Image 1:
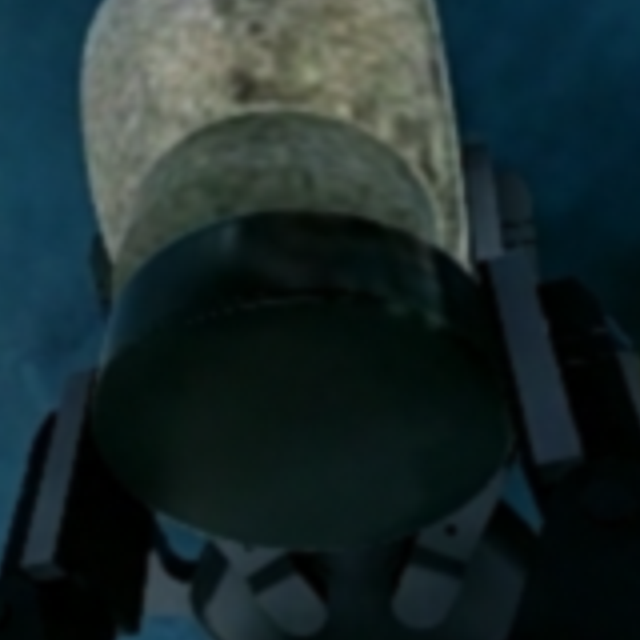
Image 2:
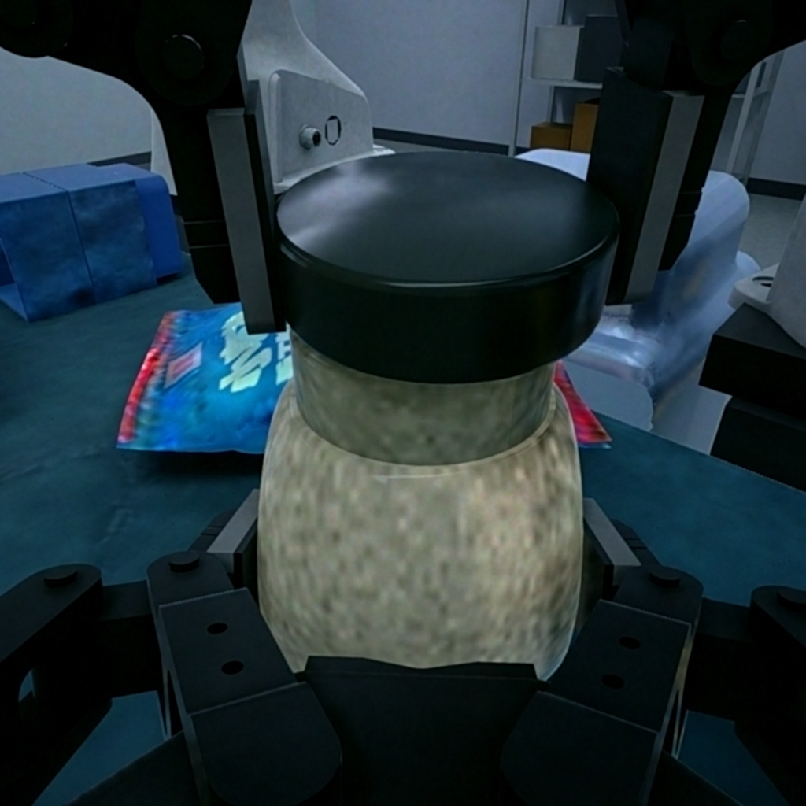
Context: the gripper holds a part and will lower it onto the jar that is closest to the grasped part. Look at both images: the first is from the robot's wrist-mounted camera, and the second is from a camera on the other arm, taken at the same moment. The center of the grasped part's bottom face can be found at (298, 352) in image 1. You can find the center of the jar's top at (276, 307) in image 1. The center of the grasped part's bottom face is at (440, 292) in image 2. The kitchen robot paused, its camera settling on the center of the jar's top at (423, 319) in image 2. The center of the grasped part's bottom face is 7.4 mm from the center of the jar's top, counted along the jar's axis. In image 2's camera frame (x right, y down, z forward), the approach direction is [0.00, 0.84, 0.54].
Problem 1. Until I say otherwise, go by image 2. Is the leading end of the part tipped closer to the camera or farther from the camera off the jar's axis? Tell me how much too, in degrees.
7 degrees farther

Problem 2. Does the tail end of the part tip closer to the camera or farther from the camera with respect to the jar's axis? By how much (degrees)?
7 degrees closer

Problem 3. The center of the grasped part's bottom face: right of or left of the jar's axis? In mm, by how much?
3.1 mm right

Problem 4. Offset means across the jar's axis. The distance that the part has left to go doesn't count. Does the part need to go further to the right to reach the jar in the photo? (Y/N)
N

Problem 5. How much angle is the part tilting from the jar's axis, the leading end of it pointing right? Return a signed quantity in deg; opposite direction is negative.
0

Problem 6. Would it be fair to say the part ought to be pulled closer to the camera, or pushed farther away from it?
pushed

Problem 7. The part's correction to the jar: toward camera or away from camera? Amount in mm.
Away from camera, 3.6 mm.
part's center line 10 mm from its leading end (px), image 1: (298, 402)
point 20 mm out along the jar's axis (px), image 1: (272, 394)
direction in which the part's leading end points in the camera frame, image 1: [0.07, -0.68, 0.73]
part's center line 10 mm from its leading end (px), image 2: (441, 244)
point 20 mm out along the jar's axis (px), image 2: (425, 221)
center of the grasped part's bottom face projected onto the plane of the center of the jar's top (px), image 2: (438, 327)
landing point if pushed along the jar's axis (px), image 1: (299, 322)

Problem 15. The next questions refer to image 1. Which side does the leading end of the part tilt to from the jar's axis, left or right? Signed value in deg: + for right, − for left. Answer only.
-1

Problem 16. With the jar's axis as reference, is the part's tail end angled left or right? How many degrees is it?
1 degree right
